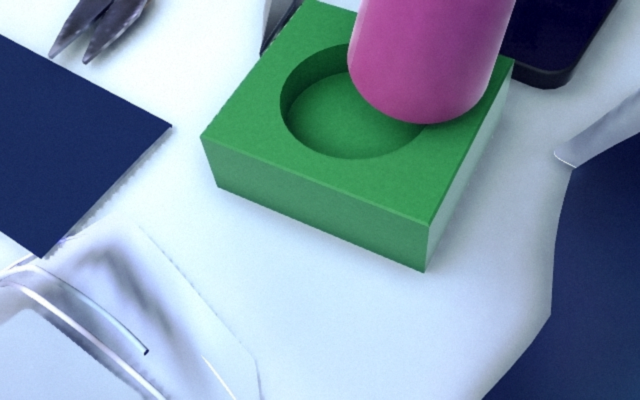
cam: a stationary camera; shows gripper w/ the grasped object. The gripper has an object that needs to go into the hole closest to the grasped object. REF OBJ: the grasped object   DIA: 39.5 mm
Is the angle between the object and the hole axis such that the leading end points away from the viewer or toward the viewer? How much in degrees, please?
9.7° away
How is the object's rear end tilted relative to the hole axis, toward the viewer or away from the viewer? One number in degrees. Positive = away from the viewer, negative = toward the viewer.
-9.7
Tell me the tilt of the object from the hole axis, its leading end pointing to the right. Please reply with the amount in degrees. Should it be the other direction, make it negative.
-7.2
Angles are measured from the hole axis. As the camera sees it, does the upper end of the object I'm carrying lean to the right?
Yes
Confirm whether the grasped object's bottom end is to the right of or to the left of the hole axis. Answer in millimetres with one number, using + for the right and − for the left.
+17.3
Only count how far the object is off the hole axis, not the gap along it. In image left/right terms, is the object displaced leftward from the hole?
No
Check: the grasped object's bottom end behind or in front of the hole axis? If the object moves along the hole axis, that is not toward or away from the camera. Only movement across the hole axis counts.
behind
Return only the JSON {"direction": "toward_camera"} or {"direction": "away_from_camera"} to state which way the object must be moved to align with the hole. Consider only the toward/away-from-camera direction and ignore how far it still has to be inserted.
{"direction": "toward_camera"}
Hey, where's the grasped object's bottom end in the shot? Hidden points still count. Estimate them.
(419, 61)
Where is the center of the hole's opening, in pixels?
(356, 97)
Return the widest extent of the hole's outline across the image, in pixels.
155
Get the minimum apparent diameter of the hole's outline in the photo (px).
116
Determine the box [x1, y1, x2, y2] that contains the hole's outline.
[279, 42, 434, 159]
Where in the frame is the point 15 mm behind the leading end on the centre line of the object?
(429, 26)
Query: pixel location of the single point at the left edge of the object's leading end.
(347, 56)
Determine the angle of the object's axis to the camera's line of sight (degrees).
36.5
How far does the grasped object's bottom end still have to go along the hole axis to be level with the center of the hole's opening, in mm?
8.5 mm
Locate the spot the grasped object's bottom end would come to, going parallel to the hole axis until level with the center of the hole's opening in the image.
(417, 82)
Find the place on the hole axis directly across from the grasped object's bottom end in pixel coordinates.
(355, 76)
